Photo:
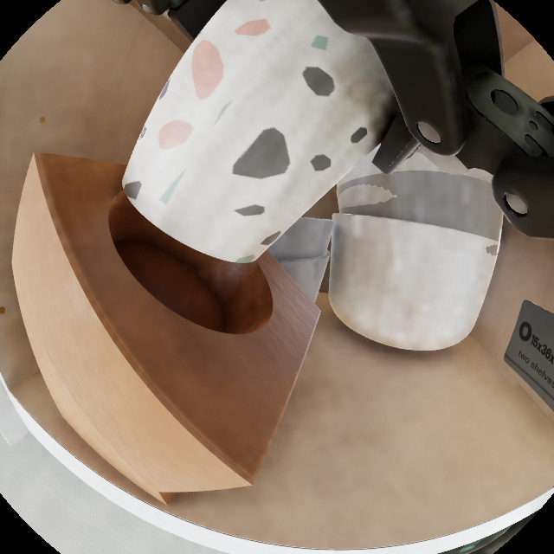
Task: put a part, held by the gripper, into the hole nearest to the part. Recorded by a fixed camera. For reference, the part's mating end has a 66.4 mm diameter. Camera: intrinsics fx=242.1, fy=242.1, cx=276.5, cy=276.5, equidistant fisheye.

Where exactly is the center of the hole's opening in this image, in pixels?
(201, 248)

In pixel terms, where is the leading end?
(195, 210)

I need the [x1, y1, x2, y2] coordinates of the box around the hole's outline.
[108, 185, 272, 334]

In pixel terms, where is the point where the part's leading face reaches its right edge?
(259, 253)

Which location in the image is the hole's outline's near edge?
(167, 308)

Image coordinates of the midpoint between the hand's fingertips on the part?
(308, 98)

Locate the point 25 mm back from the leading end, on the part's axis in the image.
(233, 154)

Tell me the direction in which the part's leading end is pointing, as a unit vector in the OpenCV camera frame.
[-0.62, 0.71, 0.34]

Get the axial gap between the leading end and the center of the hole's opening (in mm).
5.9

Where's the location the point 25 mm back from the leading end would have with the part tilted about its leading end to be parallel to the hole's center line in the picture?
(239, 159)

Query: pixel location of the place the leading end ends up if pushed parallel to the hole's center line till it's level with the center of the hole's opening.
(186, 221)

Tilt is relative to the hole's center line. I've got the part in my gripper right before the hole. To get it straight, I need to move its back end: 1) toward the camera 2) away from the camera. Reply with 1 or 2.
1

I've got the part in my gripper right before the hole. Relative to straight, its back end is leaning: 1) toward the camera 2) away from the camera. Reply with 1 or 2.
2

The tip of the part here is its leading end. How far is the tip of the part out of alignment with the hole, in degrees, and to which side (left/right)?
6 degrees, right

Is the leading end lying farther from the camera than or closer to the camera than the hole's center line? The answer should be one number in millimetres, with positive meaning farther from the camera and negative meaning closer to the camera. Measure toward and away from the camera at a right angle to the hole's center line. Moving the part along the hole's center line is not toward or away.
9.3
